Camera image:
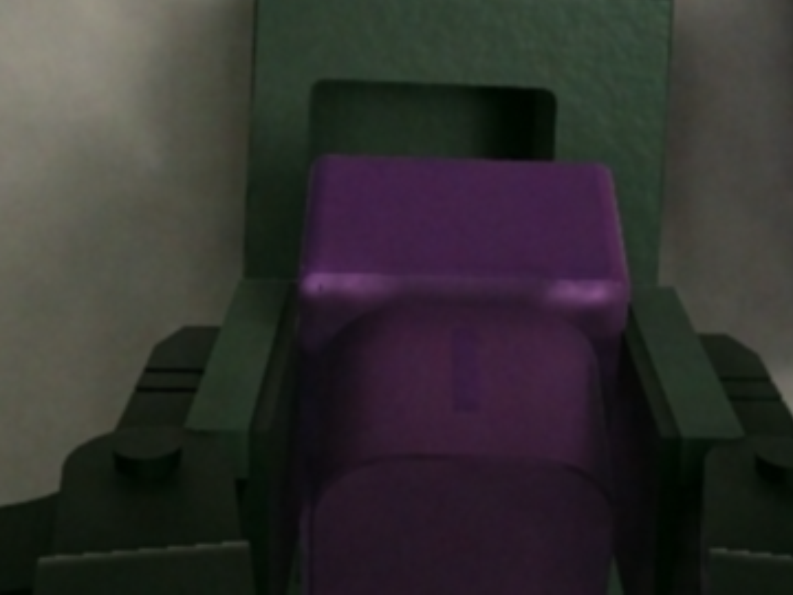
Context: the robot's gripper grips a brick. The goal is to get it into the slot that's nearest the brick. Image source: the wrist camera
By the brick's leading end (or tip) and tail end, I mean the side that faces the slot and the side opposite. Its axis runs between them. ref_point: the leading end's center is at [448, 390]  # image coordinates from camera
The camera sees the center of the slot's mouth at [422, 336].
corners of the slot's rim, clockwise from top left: [310, 78], [557, 88], [530, 586], [287, 584]
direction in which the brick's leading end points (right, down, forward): [-0.01, -0.53, 0.85]

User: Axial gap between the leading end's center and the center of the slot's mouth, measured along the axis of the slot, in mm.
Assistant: Can't tell exactly when looking along the axis: probably 11 to 32 mm. A look from the side would settle it.
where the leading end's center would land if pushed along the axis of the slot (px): [426, 337]

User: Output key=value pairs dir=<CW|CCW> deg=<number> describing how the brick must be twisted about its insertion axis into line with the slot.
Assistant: dir=CW deg=2.1

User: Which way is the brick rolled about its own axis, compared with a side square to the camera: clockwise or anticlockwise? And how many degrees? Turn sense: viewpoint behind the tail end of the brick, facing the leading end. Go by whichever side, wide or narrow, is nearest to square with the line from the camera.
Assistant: clockwise, 3.1 degrees

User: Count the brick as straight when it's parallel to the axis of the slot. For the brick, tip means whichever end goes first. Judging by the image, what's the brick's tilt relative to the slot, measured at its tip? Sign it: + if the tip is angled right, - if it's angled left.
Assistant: 5.0°

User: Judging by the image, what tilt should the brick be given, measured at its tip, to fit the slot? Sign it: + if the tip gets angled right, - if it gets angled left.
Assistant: -5.0°

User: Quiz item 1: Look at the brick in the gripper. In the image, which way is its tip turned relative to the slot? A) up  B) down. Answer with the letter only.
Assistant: A

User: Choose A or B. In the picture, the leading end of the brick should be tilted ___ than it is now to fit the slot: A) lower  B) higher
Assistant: A
